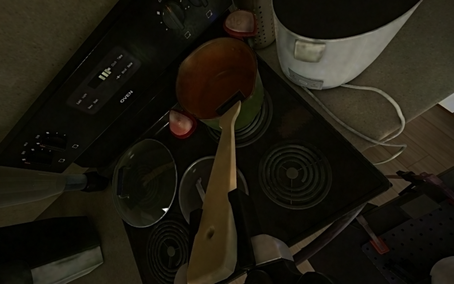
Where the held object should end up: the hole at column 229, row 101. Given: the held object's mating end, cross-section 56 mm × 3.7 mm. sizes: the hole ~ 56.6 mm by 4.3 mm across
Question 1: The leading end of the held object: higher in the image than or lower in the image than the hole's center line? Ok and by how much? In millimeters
Unclear from this view: probably between 7.0 mm higher and 4.0 mm lower. I'd look again from closer, or from another side.

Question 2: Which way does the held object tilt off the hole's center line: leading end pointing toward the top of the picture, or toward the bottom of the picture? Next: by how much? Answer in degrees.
1° up

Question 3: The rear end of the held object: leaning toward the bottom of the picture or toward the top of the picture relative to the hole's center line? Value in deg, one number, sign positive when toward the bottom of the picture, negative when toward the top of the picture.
1

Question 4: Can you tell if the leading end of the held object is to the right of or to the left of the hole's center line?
right
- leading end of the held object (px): (230, 108)
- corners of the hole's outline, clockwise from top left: (220, 107), (236, 94), (237, 95), (221, 109)
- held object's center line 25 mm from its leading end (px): (230, 111)
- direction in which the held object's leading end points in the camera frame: [0.05, -0.44, 0.90]
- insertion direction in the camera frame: [0.07, -0.42, 0.91]
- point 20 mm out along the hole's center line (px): (228, 103)

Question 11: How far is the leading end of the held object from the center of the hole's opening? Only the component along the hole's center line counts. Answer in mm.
Can't tell exactly from nearly end-on: roughly 51 to 95 mm. A look from the side would help.
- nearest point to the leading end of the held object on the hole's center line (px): (226, 109)
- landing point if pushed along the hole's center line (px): (232, 101)
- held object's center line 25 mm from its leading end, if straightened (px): (229, 111)
